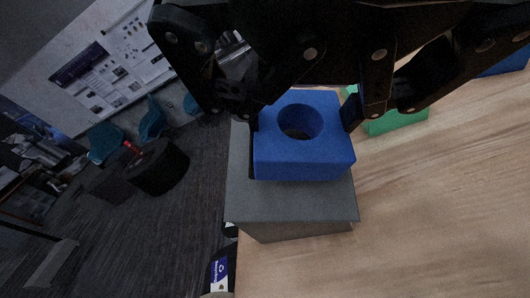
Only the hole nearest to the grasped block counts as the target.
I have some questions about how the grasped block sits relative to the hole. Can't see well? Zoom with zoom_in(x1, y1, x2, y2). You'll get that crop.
zoom_in(180, 70, 360, 250)
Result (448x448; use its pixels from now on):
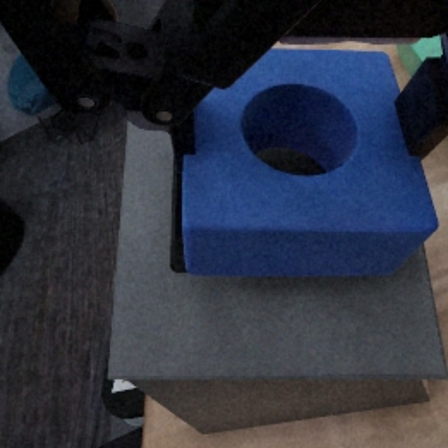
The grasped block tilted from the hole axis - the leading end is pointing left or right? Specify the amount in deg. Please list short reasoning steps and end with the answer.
Leading end at (281, 187)
30 mm back along its center line: (294, 141)
If it were straight, that would be at (288, 152)
The difference has a component of 4.8 px right
At about 2.95 px/mm, that's 4.8 / 2.95 = 1.6 mm
Its rear end leans asin(1.6 / 30) = 3° that way, so its leading end points left
Final answer: Left, 3°
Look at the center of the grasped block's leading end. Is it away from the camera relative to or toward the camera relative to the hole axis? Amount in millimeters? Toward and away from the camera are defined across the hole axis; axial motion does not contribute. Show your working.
Leading end at (281, 187), hole at (261, 182)
Gap along the axis ≈ 10.1 mm
Pushed straight in, it lands at (280, 196)
Its miss has a component of 11.3 px toward the camera
Scale that way ≈ 2.15 px/mm
Offset = 11.3 / 2.15 = 5.3 mm
Final answer: Toward, 5.3 mm
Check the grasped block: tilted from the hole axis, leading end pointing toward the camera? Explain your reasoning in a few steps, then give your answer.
Leading end at (281, 187)
30 mm back along its center line: (294, 141)
If it were straight, that would be at (288, 152)
The difference has a component of 12.4 px away from the camera
At about 2.58 px/mm, that's 12.4 / 2.58 = 4.8 mm
Its rear end leans asin(4.8 / 30) = 9° that way, so its leading end points toward the camera
Final answer: Yes
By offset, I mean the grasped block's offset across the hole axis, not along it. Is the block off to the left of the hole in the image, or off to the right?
It's off to the right.
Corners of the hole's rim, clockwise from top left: (174, 110), (342, 103), (364, 270), (169, 273)
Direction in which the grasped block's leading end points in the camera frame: [-0.01, 0.51, 0.86]
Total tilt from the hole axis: 10°
